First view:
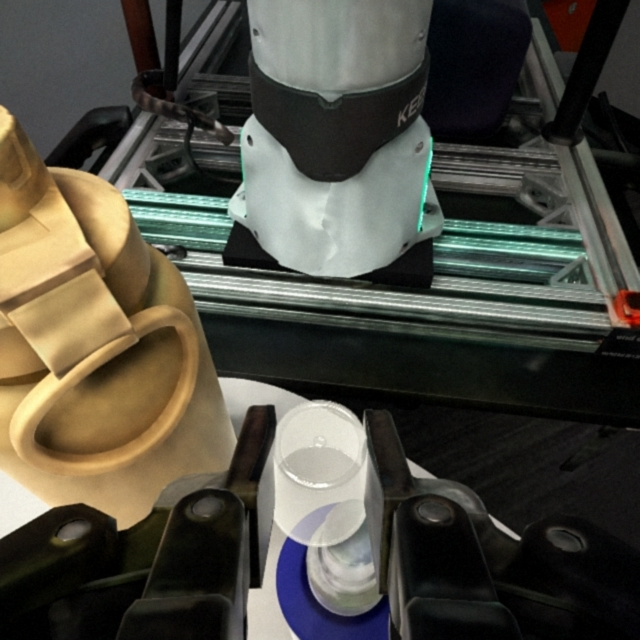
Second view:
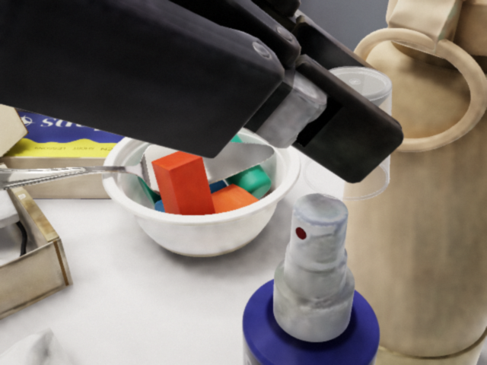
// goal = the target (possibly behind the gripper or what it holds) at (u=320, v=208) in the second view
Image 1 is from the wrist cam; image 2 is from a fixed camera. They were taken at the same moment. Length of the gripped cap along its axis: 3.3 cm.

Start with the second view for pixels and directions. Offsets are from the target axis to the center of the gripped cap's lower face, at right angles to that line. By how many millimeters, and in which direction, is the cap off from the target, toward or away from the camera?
10.9 mm away from the camera

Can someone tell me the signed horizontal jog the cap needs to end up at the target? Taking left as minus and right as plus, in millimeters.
-6.8 mm

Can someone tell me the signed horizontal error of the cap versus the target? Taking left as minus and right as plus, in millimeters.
+6.8 mm
